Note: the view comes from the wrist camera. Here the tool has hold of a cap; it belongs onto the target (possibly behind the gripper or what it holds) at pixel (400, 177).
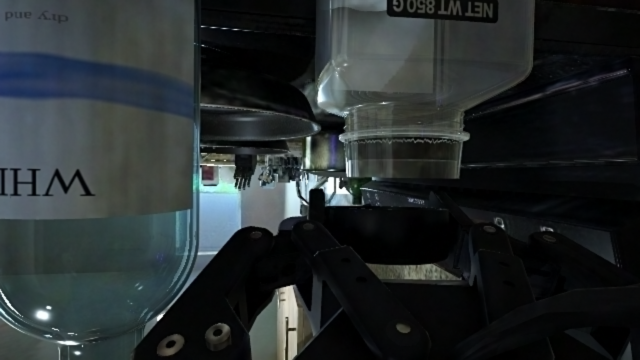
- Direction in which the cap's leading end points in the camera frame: [0.02, -1.00, 0.05]
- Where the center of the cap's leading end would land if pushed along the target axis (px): [384, 177]
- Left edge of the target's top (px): [346, 176]

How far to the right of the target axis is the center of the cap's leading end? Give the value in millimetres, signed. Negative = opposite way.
-7.2

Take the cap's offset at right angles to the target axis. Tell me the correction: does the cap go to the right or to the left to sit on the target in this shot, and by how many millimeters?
To the right, 7.2 millimeters
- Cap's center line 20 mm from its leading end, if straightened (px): [382, 251]

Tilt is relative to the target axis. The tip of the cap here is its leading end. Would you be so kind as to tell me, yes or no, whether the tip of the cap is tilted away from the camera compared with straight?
Yes

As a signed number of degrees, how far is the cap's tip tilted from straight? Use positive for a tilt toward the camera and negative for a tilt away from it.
-4°
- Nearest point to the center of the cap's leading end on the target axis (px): [399, 208]
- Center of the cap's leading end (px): [383, 207]
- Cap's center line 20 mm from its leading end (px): [383, 252]
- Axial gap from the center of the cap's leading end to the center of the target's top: 13.8 mm
